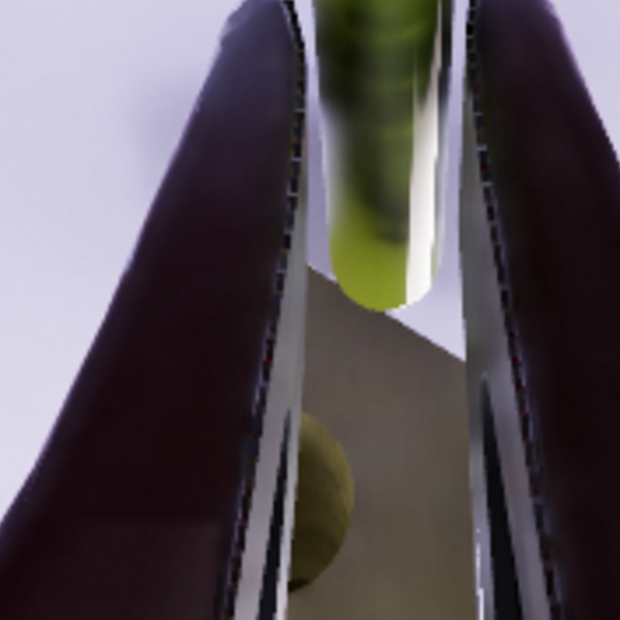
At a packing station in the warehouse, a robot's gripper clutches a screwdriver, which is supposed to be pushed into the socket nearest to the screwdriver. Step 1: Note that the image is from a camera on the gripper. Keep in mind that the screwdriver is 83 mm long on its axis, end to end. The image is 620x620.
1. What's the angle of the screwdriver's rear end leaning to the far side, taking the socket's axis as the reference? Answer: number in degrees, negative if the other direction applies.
0
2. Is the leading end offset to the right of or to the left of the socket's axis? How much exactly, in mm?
Right, 9.5 mm
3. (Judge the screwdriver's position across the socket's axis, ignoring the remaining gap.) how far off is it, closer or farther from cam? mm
farther, 7.0 mm
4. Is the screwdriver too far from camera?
Yes
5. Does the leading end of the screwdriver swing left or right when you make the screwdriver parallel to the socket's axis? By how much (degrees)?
0°
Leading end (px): (386, 253)
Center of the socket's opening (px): (272, 499)
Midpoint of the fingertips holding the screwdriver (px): (385, 48)
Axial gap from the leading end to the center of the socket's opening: 19.3 mm
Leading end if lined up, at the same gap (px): (257, 386)
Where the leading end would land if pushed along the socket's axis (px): (389, 371)
